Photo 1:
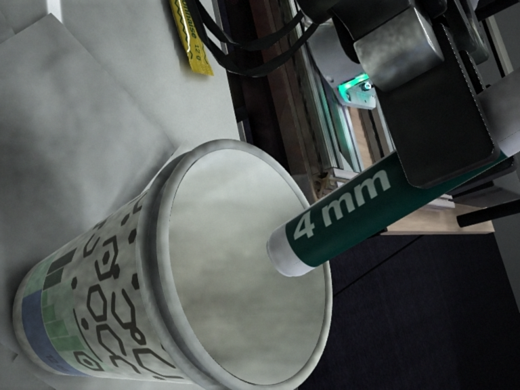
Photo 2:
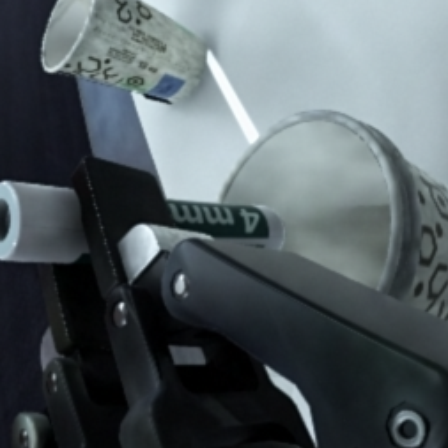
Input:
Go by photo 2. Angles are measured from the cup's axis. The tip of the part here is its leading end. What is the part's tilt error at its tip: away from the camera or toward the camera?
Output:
The tip is off by 10.6° away from the camera.
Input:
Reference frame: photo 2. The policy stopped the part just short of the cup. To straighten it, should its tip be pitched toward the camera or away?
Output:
Its tip should be pitched toward the camera.
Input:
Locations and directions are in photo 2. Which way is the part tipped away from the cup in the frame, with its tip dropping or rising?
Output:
rising
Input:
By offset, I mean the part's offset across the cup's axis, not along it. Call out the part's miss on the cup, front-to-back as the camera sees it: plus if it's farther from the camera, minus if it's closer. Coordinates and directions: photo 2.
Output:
+1 mm
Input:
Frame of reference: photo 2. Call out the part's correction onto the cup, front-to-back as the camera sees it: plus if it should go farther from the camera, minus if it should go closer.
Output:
-1 mm
